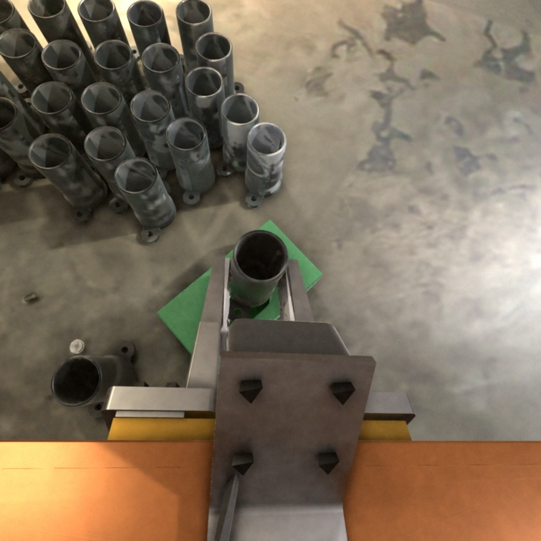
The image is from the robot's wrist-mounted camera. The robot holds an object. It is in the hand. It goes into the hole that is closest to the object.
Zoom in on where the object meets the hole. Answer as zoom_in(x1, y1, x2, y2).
zoom_in(160, 200, 320, 360)
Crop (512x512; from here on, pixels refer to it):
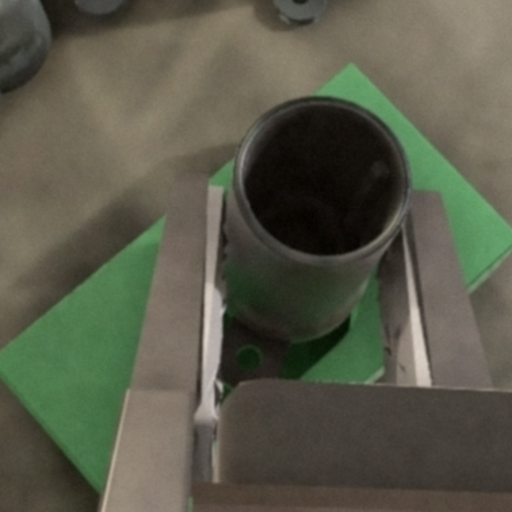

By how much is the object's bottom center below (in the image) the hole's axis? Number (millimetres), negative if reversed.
-0.2

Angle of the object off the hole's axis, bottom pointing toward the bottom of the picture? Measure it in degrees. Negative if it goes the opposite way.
+0.5

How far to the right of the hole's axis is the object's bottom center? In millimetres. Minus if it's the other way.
+1.6

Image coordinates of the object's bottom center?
(288, 267)

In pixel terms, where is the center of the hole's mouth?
(277, 282)

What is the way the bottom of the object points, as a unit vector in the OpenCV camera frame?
[-0.15, 0.27, 0.95]

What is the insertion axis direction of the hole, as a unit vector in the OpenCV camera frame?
[-0.07, 0.26, 0.96]

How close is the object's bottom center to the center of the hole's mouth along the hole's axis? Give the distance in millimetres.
Unclear from nearly end-on: probably 0 to 13 mm. A side view would help.

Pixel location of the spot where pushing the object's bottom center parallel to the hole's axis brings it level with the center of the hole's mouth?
(287, 280)

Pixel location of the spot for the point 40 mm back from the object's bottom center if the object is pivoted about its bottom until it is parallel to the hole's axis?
(293, 192)
